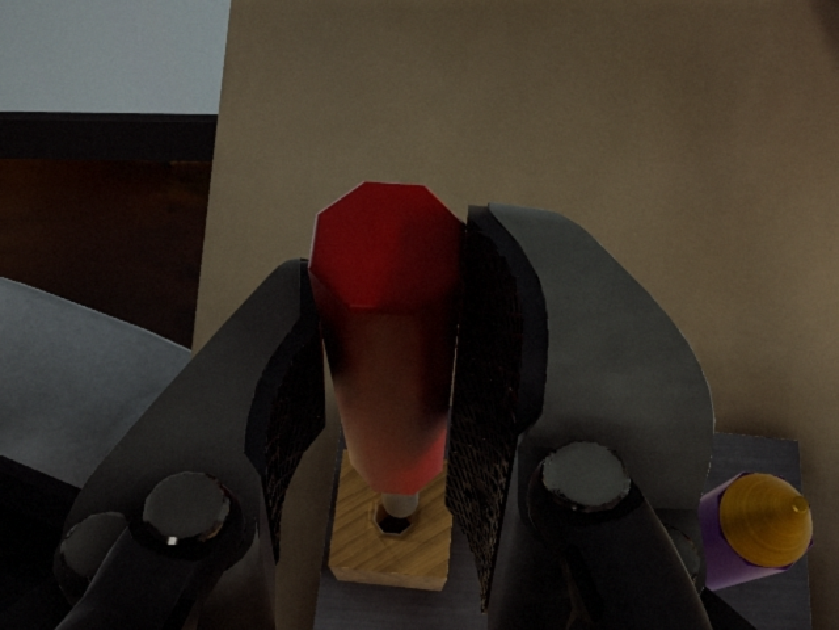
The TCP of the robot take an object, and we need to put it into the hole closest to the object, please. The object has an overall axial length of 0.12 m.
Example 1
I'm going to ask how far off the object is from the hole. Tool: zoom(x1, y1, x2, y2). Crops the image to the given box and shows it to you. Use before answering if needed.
zoom(340, 420, 480, 560)
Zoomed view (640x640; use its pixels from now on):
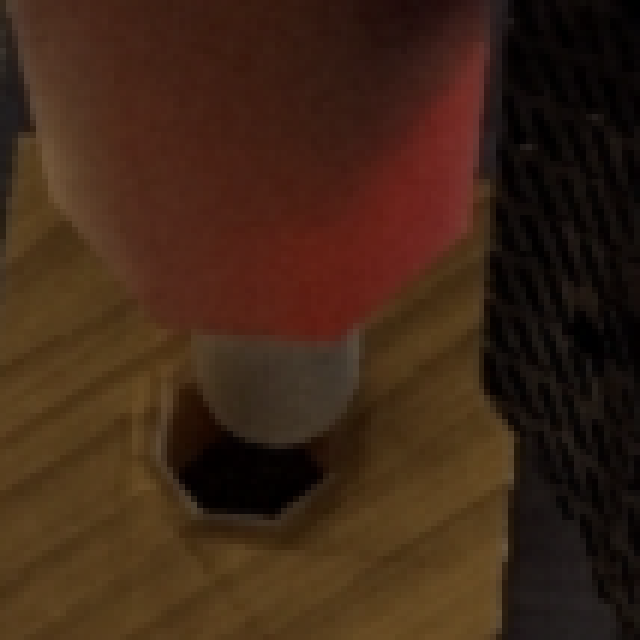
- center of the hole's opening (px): [248, 419]
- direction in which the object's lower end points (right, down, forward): [-0.01, 0.44, 0.90]
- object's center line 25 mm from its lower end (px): [272, 234]
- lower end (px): [278, 368]
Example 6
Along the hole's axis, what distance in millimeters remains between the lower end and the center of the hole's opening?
Hard to tell from nearly end-on: probably 8 to 32 mm. A look from the side would settle it.
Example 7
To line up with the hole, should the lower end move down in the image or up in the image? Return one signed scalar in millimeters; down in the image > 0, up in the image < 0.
0.1
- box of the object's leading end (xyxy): [198, 289, 358, 448]
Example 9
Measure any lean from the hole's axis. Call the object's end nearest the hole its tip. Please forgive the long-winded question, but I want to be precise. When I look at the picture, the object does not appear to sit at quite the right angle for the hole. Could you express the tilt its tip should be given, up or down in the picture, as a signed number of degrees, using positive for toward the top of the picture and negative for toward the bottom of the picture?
+3.7°
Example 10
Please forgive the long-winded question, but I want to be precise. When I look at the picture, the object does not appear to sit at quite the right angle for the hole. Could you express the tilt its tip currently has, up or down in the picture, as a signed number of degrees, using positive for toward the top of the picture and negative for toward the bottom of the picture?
-3.7°
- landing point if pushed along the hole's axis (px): [279, 417]
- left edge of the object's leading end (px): [197, 367]
